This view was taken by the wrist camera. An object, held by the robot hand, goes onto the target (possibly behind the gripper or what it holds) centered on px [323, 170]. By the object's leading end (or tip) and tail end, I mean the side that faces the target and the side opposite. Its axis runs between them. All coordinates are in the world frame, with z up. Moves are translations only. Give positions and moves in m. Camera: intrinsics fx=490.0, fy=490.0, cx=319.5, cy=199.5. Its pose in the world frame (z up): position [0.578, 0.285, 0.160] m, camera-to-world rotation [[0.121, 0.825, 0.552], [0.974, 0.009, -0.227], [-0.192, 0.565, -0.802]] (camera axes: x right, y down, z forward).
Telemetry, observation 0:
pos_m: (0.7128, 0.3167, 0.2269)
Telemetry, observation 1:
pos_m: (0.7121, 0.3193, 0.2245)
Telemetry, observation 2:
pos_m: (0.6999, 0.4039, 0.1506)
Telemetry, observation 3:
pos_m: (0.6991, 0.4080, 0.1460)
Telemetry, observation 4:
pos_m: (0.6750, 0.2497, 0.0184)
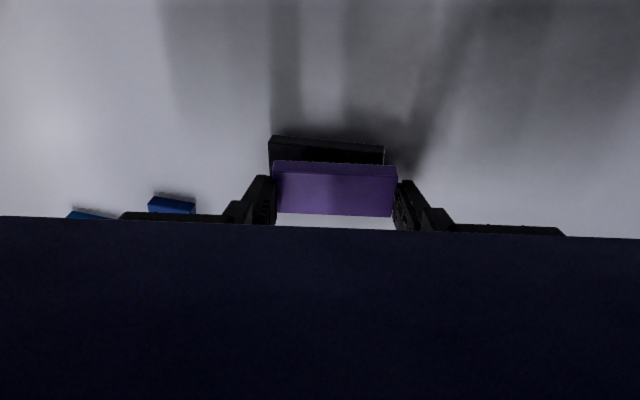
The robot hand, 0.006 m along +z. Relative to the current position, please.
(0.0000, 0.0000, 0.0060)

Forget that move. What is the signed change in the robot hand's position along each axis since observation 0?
(-0.0378, -0.0670, -0.2085)

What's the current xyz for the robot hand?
(0.6750, 0.2497, 0.0184)
